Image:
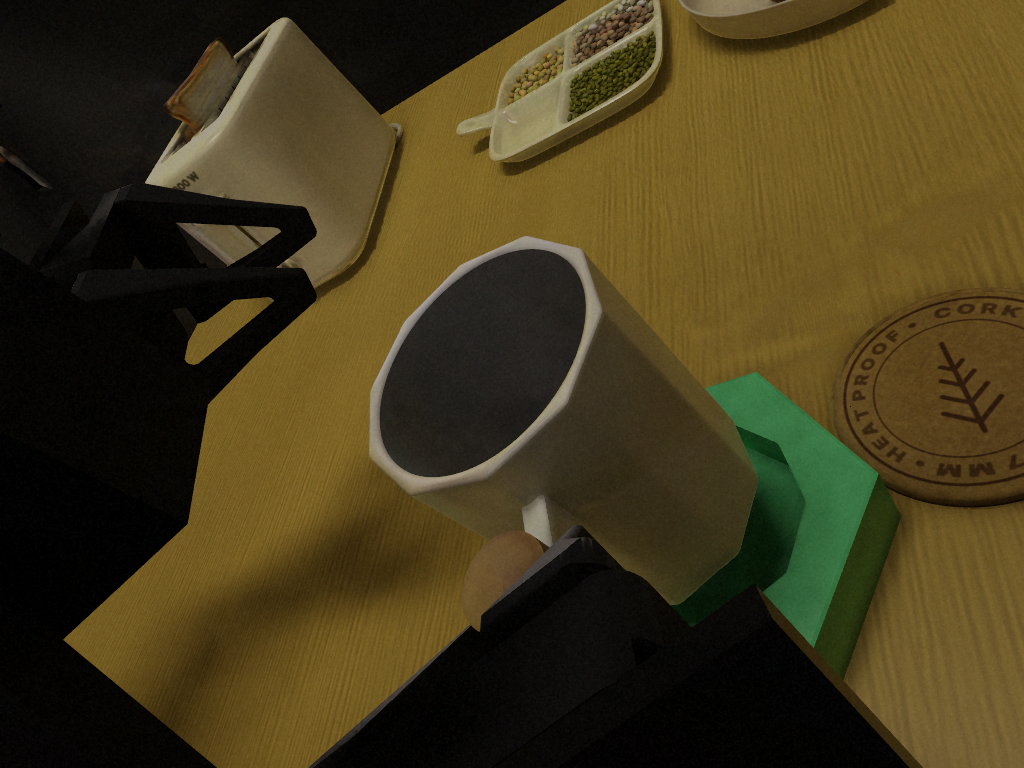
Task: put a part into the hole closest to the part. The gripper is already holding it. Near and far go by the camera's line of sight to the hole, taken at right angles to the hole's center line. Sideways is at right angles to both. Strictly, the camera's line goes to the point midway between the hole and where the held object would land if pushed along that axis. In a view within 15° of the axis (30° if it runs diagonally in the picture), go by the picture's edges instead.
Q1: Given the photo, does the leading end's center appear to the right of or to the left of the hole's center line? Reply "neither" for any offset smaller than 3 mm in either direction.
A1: left
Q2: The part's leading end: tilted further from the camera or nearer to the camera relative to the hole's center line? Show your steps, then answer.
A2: If it were straight, the part would be seen about 38° from end-on
It's seen about 36° from end-on
Its upper end leans 38 - 36 = 2° nearer to the camera, so its leading end points further from the camera
So: further
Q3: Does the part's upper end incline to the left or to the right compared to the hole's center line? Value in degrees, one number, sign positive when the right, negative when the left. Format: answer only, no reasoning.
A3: -4
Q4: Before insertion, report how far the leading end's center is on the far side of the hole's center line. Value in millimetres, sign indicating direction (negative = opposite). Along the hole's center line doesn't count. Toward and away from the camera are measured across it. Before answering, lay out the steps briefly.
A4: Leading end at (650, 500), hole at (689, 516)
Gap along the axis ≈ 25.3 mm
Pushed straight in, it lands at (678, 529)
Its miss has a component of 2.3 px nearer to the camera
Scale that way ≈ 2.18 px/mm
Offset = 2.3 / 2.18 = 1.1 mm
So: -1.1
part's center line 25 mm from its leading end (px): (615, 473)
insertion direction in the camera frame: [0.56, 0.55, 0.62]
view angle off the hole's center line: 35°
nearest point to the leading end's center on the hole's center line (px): (661, 486)
